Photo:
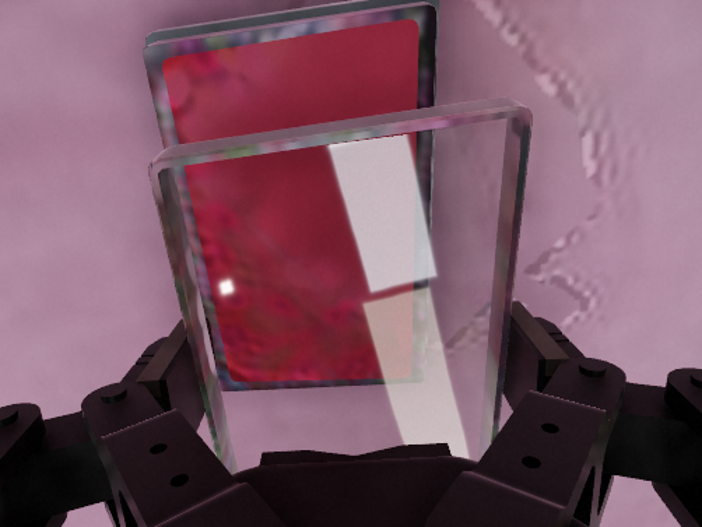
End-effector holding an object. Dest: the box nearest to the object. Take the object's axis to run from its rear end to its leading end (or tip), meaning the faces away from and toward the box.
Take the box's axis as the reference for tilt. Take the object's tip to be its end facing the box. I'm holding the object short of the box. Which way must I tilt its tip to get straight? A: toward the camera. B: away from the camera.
A
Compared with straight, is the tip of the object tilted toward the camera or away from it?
The tip is tilted 3° away from the camera.
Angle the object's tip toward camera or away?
toward
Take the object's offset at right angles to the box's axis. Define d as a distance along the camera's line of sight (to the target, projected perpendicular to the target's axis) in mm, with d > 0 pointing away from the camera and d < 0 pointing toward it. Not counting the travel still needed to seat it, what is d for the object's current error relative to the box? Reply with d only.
17.5
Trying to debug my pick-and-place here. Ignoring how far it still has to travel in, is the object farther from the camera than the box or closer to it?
Farther
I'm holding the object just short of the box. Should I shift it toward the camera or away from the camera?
I should shift it toward the camera.
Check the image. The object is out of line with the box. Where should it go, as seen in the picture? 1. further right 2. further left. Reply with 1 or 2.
2
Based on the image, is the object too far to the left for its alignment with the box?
No
